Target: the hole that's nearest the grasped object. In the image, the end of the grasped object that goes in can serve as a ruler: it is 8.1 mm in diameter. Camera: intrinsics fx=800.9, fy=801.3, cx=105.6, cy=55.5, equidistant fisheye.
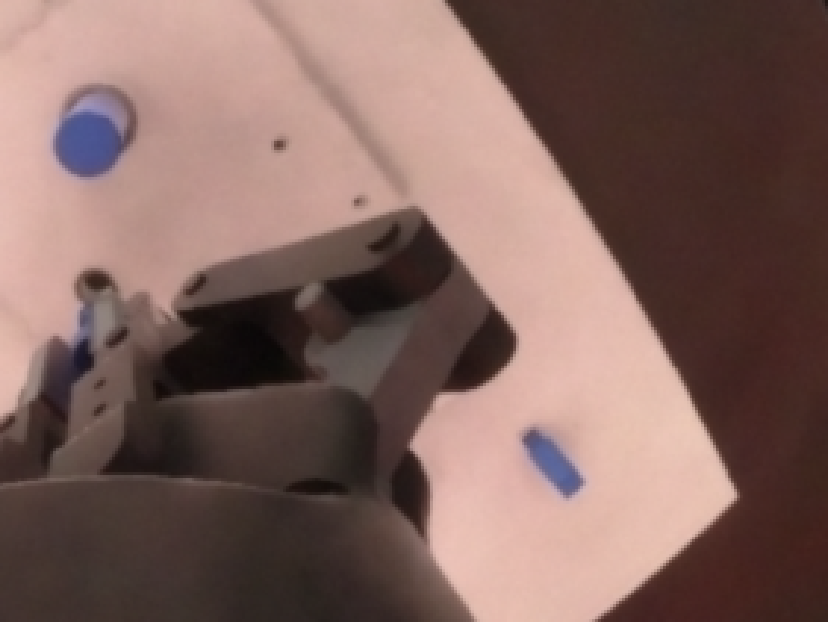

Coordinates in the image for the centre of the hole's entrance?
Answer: [96, 288]

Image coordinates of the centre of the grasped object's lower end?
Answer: [93, 316]

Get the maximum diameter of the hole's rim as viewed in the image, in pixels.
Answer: 30 px

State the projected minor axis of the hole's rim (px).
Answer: 28 px

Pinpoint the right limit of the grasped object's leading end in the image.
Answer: [108, 318]

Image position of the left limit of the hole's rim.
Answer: [81, 285]

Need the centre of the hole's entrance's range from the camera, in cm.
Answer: 23.9 cm

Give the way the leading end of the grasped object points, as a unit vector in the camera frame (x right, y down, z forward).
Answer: [-0.06, -0.04, 1.00]

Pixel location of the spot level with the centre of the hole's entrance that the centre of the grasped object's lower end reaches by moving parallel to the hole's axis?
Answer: [98, 287]

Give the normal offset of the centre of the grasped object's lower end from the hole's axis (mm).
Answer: 0.8 mm
